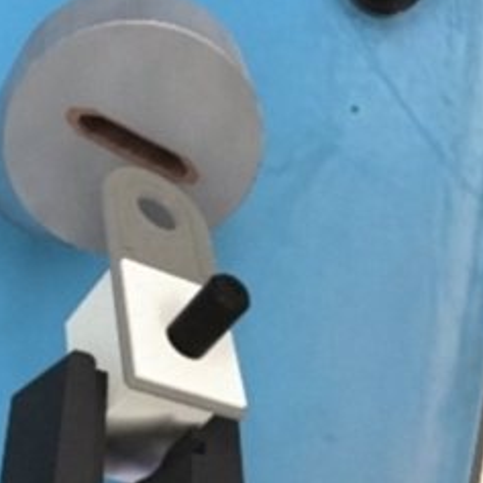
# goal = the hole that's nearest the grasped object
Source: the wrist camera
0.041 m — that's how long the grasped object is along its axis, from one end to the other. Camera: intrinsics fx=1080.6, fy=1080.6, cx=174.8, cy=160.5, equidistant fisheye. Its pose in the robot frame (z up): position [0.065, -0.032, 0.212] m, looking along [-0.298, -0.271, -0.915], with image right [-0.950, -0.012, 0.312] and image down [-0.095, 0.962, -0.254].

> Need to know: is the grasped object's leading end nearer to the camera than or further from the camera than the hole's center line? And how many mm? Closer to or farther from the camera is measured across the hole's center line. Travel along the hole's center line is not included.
Nearer, 0.1 mm
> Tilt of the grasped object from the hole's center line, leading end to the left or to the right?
Left
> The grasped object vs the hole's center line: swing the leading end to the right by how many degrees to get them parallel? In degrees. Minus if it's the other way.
+2
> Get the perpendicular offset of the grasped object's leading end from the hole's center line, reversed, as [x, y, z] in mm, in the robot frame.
[1.9, 0.3, -0.7]
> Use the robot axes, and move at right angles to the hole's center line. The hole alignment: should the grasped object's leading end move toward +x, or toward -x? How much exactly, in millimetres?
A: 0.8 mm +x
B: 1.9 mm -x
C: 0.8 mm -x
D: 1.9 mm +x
D
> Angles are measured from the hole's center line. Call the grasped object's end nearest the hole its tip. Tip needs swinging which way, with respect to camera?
Away from the camera.
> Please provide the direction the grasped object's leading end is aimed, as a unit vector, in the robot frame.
[-0.05, -0.82, -0.57]
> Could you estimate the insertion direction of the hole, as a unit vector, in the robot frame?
[-0.16, -0.67, -0.73]
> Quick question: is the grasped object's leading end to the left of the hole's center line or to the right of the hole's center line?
Right
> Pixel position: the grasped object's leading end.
(149,174)
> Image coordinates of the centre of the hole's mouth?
(133,146)
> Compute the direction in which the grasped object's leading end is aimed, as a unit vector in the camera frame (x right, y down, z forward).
[-0.13, -0.64, 0.76]
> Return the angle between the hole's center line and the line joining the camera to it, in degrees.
26°
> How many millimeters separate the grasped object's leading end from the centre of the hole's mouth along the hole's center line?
9.7 mm
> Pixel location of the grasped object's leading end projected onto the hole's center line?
(135,176)
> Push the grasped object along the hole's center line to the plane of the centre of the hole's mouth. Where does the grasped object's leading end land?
(146,144)
